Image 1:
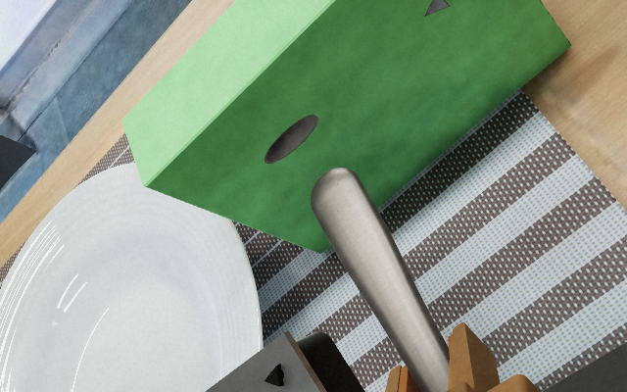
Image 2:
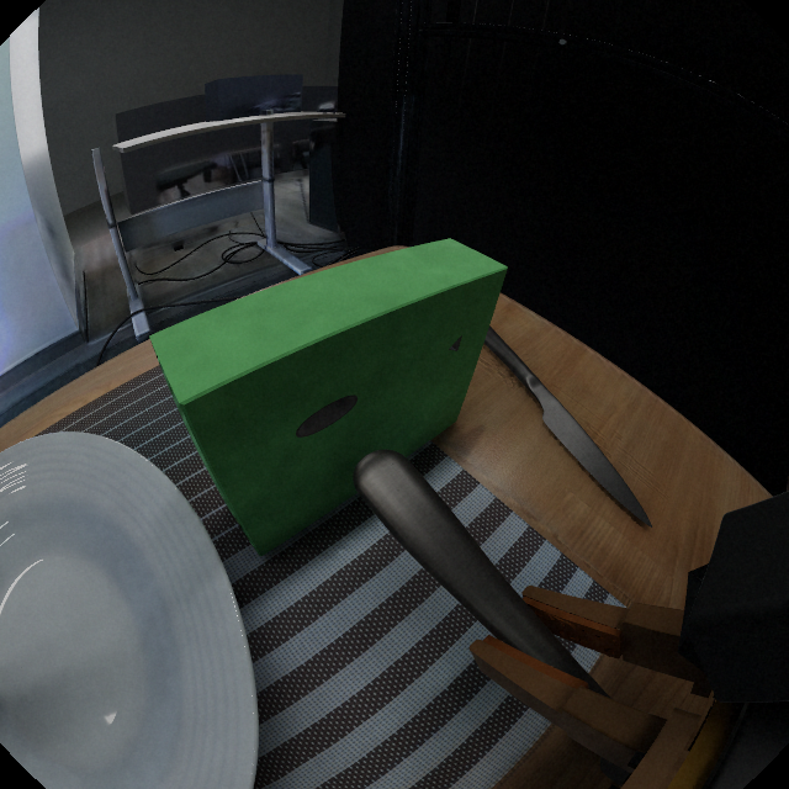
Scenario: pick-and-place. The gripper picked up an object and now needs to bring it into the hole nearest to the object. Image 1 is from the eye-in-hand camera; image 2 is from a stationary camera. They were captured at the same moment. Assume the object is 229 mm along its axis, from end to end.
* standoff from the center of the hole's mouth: 16.8 mm
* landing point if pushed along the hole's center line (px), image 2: (334, 422)
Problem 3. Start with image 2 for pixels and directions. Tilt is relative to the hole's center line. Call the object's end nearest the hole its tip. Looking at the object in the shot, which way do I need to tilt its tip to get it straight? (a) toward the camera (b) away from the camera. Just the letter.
b
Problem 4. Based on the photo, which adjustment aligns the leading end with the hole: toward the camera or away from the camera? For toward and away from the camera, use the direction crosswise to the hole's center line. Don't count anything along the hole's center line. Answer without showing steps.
toward
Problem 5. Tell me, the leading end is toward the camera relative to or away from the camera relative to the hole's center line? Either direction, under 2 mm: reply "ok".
away
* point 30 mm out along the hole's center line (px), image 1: (324, 204)
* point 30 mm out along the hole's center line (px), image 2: (390, 479)
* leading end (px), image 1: (324, 174)
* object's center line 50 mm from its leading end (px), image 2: (473, 580)
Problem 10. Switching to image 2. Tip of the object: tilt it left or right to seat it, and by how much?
Left by 6°
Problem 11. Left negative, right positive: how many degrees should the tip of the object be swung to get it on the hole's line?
-6°
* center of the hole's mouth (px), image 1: (290, 139)
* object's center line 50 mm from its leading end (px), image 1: (396, 304)
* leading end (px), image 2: (367, 455)
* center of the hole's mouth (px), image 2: (327, 416)
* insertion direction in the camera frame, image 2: [-0.68, -0.58, 0.46]
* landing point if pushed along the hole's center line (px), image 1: (305, 139)
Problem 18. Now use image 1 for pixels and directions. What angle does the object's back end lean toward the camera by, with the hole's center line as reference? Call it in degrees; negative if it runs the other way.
-8
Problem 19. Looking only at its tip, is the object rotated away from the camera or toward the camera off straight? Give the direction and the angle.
Toward the camera, 8°
